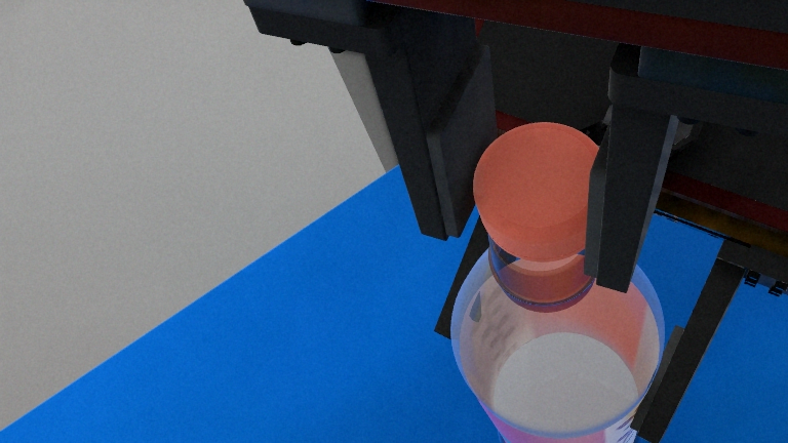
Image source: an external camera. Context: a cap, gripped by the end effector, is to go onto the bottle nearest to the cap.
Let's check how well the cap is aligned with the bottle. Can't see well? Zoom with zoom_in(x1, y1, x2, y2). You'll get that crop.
zoom_in(450, 130, 630, 310)
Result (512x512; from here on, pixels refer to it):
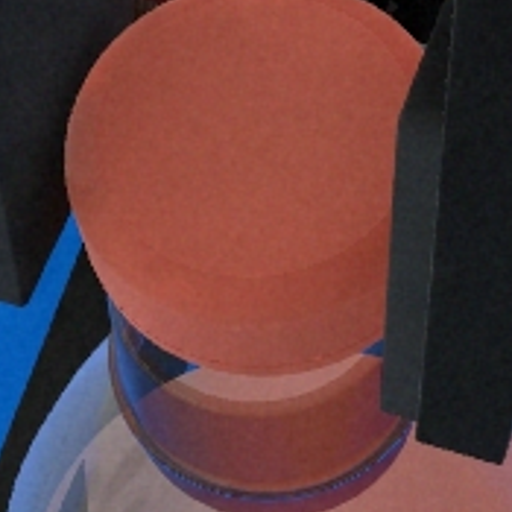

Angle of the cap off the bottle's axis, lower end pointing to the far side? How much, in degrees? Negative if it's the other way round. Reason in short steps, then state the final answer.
If it were straight, the cap would be seen about 29° from end-on
It's seen about 25° from end-on
Its top leans 29 - 25 = 4° to the near side, so its lower end points to the far side
=> 4

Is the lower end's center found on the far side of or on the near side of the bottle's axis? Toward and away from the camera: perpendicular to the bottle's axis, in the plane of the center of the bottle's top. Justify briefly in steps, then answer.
Lower end at [266, 214], bottle at [256, 280]
Gap along the axis ≈ 4.9 mm
Pushed straight on, it lands at [269, 241]
Its miss has a component of 35.9 px to the far side
Scale that way ≈ 10.42 px/mm
Offset = 35.9 / 10.42 = 3.4 mm
=> Far side

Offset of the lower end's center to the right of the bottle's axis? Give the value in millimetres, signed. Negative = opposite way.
1.5

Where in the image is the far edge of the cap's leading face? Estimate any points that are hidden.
[244, 60]

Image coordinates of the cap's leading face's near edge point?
[289, 379]

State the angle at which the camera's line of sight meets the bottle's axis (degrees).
28 deg

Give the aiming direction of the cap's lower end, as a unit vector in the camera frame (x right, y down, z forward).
[0.24, 0.41, 0.88]

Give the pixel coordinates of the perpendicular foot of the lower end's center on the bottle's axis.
[252, 252]

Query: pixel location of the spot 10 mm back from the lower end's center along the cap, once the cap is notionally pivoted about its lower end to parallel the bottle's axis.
[258, 152]
